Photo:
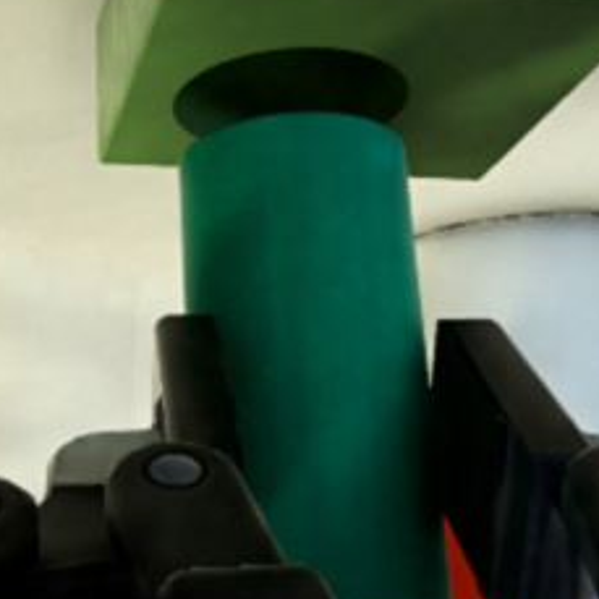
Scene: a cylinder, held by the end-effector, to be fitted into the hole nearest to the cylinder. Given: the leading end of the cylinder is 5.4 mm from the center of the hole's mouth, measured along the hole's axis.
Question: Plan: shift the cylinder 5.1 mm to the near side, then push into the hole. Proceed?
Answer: Yes. It's already straight, so go ahead.
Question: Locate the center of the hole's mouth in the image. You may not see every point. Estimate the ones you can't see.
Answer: (289, 103)
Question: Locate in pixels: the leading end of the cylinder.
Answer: (290, 157)
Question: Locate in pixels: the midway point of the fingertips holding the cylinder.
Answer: (310, 393)
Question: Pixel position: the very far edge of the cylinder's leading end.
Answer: (293, 197)
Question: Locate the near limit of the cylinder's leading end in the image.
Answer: (286, 110)
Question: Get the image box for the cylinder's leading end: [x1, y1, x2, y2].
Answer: [178, 109, 404, 198]
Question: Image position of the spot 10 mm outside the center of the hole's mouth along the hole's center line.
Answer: (294, 173)
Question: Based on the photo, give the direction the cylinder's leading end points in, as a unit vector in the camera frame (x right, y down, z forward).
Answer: [-0.01, -0.93, 0.36]
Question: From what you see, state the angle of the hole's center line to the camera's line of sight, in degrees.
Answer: 64 deg
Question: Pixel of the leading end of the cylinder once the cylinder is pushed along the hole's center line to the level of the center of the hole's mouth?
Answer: (287, 120)
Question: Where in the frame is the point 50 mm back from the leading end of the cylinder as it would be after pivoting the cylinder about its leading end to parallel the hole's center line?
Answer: (318, 540)
